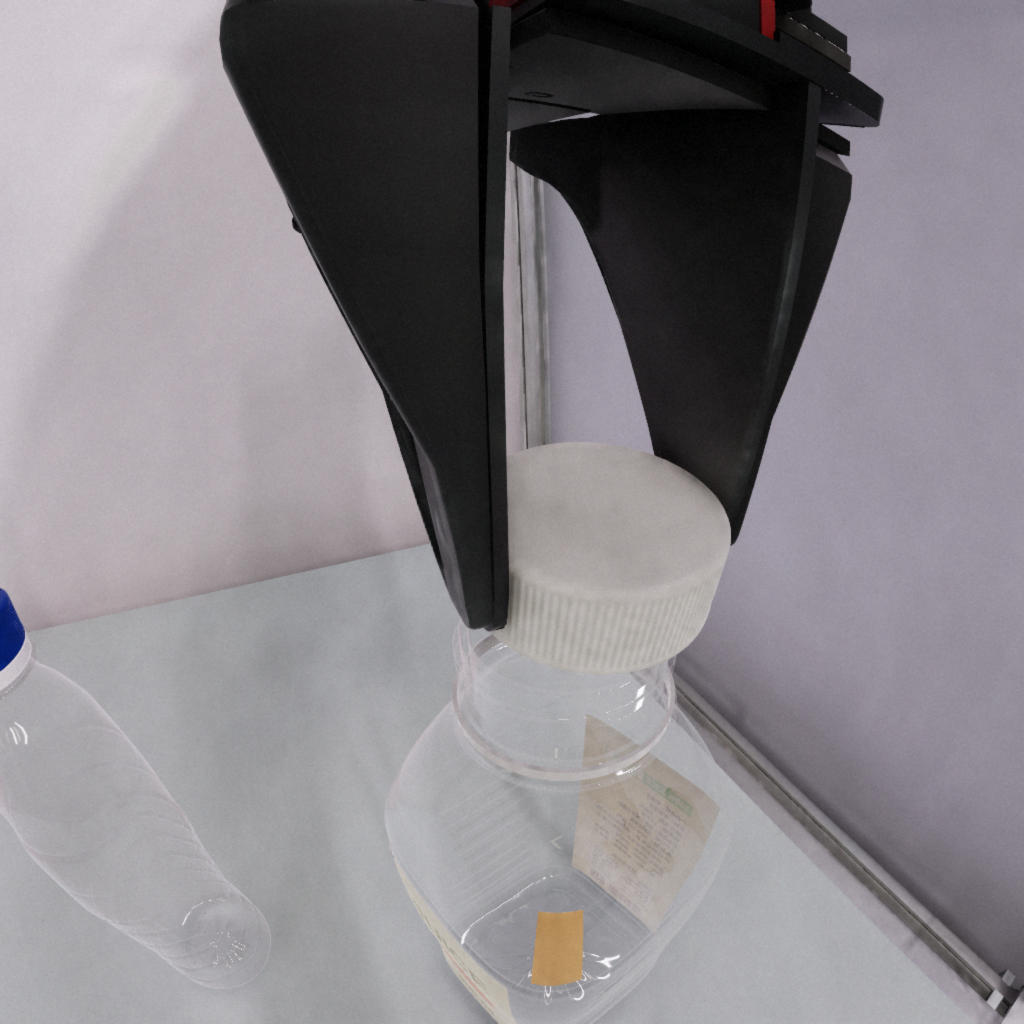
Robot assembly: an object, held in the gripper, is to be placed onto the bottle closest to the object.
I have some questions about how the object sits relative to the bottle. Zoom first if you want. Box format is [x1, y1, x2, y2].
[410, 370, 860, 820]
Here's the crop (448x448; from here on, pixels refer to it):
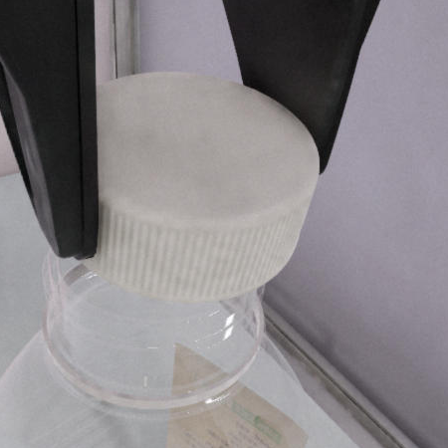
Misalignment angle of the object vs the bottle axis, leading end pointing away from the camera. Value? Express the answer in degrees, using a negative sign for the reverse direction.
9.2
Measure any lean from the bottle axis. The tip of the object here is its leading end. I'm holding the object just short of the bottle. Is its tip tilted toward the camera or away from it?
Away from the camera.
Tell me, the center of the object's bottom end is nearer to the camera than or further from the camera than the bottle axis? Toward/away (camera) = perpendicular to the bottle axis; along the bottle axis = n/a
Further
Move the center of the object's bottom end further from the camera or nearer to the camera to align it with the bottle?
Nearer
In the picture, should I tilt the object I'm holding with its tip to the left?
No
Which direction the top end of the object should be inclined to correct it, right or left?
It should be inclined to the left.
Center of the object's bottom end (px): [179, 205]
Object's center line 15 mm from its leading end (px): [189, 134]
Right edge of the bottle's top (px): [261, 250]
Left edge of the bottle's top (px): [49, 243]
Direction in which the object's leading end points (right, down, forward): [-0.02, 0.82, 0.57]
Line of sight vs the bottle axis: 52.7 deg
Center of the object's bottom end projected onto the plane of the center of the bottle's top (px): [178, 233]
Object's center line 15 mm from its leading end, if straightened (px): [181, 127]
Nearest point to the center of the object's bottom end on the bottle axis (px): [155, 220]
